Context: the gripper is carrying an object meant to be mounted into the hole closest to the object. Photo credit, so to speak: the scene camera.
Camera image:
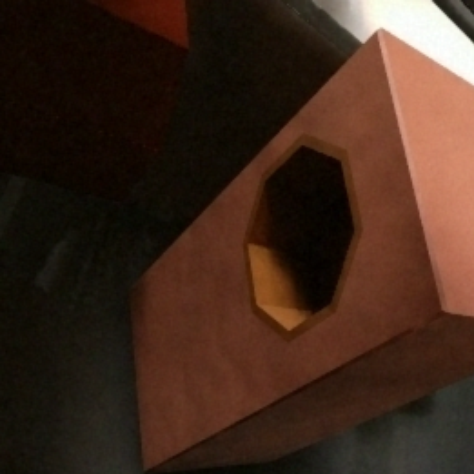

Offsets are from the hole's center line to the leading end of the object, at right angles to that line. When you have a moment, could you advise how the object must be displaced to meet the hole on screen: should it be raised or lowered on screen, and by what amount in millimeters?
Lowered, 15.3 mm

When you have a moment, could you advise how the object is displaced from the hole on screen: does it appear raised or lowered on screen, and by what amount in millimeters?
Raised, 15.3 mm

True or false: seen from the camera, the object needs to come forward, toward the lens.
False
